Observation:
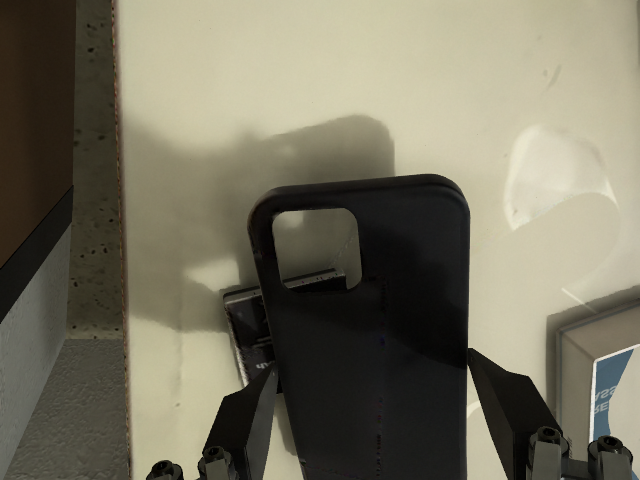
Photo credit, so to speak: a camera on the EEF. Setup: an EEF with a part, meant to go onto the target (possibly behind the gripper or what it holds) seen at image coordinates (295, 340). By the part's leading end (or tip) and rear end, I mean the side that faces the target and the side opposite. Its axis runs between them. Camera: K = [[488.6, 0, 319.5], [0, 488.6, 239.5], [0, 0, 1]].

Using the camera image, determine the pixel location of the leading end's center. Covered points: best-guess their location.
[371, 356]

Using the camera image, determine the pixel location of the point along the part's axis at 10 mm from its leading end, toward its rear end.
[372, 373]

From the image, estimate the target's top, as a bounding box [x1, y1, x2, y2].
[221, 272, 359, 403]

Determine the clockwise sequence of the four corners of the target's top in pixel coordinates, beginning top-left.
[221, 302], [346, 272], [359, 374], [247, 403]

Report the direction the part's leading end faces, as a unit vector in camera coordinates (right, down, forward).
[0.05, -0.48, 0.87]

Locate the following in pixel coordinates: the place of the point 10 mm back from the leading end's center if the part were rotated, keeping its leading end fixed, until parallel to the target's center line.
[379, 371]

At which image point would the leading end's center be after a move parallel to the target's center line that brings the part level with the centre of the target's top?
[359, 333]

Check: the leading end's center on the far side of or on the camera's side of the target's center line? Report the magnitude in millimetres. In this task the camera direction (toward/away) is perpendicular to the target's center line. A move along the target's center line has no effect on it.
far side, 10 mm

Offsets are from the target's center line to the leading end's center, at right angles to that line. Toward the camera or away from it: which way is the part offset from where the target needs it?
Away

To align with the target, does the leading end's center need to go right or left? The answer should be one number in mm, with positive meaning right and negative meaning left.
-27

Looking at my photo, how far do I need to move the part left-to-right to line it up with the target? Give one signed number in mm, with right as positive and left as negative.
-27 mm

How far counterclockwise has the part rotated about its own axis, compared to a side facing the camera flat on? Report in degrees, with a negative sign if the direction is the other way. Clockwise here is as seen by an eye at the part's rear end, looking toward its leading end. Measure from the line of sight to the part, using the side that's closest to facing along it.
2

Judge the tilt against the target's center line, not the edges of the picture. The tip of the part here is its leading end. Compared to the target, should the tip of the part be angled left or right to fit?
Left.

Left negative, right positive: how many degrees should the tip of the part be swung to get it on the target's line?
-16°
